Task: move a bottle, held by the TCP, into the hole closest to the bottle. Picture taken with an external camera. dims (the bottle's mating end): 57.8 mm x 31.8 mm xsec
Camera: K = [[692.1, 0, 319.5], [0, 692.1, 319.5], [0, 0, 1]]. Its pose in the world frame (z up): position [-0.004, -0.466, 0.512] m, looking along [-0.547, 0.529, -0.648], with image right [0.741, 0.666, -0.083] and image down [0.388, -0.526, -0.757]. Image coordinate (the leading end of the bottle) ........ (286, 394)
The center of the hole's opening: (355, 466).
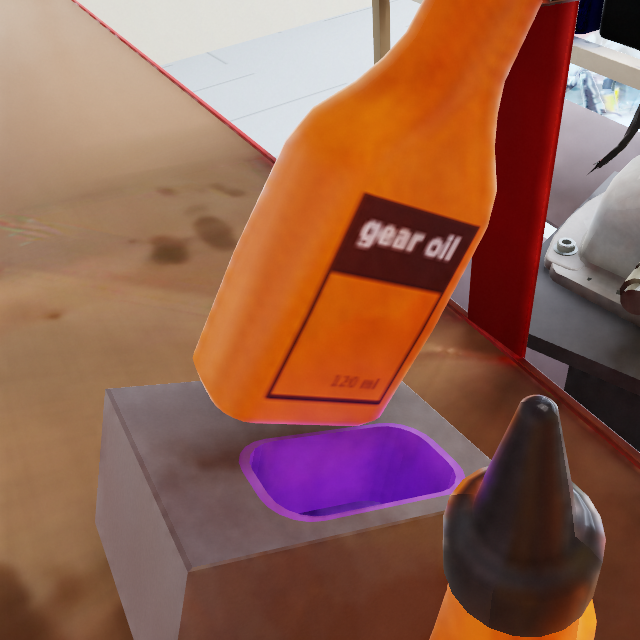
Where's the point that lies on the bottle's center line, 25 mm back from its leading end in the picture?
(322, 321)
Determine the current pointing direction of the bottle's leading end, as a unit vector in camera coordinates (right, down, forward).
[-0.41, 0.82, 0.39]
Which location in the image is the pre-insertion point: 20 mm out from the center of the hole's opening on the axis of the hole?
(371, 404)
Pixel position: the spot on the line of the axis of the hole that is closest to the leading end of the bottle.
(365, 426)
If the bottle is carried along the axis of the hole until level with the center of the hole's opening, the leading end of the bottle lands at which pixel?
(278, 433)
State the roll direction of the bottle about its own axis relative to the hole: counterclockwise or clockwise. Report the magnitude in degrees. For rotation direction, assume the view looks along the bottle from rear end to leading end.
2° counterclockwise
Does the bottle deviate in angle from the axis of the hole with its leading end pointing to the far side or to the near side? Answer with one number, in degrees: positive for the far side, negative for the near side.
0
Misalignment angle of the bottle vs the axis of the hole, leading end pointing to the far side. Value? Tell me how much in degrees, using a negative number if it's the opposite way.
0
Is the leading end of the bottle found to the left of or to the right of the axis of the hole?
left
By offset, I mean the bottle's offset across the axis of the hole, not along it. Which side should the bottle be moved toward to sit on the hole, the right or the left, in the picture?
right
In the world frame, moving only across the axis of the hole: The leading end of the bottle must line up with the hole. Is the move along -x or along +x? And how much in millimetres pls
23 mm +x
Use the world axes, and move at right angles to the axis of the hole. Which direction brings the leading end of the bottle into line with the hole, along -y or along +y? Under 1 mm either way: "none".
+y
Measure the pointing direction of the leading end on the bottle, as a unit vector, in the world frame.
[-0.20, -0.50, -0.84]
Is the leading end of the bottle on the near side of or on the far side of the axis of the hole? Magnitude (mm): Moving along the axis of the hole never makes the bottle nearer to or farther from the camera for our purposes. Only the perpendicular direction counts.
7 mm to the far side
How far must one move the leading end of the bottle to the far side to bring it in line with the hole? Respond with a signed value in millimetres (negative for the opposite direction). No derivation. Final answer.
-7
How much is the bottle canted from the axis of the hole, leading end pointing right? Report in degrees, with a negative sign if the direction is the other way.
-14
